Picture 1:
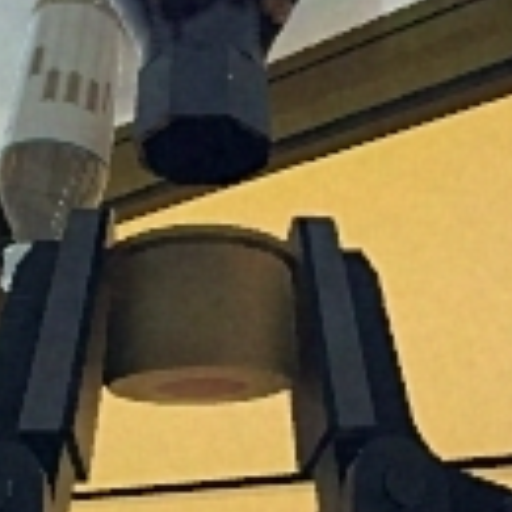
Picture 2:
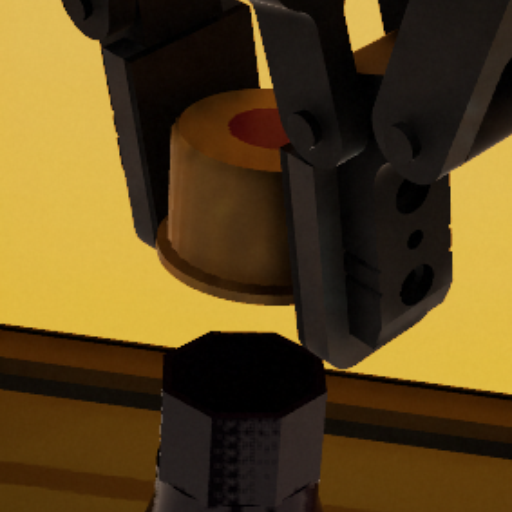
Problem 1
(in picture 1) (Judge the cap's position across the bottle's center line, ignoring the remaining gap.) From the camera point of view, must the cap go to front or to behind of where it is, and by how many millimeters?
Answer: To front, 3.5 mm
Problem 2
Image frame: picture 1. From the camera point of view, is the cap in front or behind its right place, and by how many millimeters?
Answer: Behind, 3.5 mm
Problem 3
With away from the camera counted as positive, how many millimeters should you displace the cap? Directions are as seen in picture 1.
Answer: -3.5 mm
